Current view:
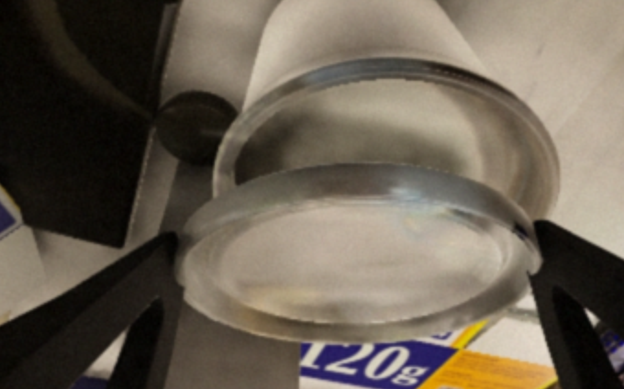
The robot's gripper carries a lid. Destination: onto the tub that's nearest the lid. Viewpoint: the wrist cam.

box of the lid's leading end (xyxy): [179, 159, 533, 319]
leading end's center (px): [356, 260]
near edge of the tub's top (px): [384, 62]
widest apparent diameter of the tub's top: 349 px
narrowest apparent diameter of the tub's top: 235 px
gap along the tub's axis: 15.6 mm
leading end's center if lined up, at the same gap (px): [386, 257]
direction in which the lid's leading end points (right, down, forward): [-0.02, -0.79, 0.62]
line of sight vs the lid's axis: 64.9°
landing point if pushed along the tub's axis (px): [356, 212]
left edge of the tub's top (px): [215, 213]

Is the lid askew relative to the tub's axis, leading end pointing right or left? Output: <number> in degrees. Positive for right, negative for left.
-1.2
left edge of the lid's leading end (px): [187, 267]

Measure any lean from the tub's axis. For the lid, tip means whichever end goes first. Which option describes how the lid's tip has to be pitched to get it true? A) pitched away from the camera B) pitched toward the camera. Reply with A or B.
A
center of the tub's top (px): [384, 209]
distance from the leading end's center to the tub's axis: 7.5 mm
